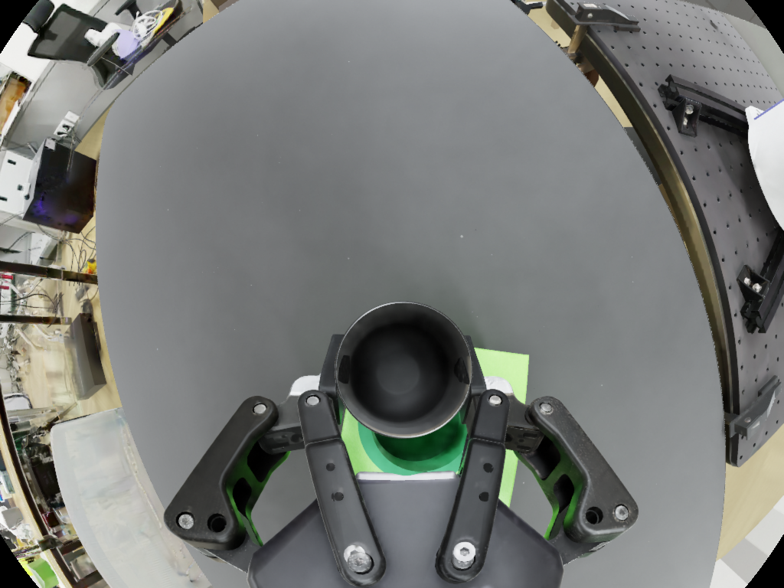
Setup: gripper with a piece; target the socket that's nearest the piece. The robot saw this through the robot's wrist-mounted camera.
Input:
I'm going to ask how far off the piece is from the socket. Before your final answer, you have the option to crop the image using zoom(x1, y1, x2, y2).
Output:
zoom(270, 260, 560, 550)
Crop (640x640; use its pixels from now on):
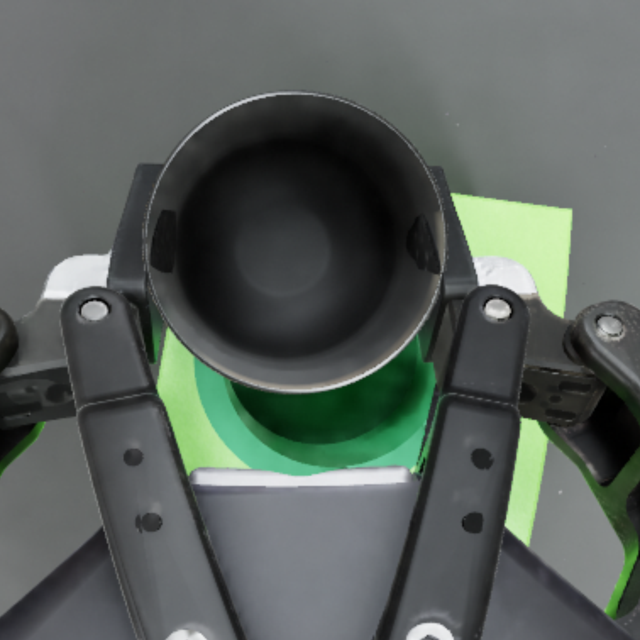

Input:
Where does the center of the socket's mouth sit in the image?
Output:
x=337, y=357

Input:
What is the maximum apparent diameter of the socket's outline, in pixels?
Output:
227

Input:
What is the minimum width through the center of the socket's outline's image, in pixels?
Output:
220

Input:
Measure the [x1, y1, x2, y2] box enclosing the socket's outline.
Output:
[222, 246, 447, 466]

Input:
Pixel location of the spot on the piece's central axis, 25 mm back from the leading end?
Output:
x=288, y=246

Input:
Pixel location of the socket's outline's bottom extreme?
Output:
x=337, y=467

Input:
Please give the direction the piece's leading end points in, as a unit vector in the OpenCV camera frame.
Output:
[-0.03, 0.28, 0.96]

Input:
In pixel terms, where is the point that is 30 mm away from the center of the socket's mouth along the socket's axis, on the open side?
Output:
x=356, y=366

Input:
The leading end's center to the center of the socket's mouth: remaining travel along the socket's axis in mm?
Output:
Can't tell exactly when looking along the axis: probably 0 to 11 mm. A look from the side would settle it.

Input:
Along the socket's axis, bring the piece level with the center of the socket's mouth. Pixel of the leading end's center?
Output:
x=282, y=250

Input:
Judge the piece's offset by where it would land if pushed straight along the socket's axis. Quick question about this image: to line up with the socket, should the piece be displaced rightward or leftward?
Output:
It should be displaced rightward.

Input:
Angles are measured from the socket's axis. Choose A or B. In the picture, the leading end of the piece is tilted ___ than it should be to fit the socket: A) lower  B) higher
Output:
B

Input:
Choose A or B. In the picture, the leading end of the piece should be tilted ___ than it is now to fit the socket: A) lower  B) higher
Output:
A

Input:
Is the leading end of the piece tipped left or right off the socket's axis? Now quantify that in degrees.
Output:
1° right

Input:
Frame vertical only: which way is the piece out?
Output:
Toward the top
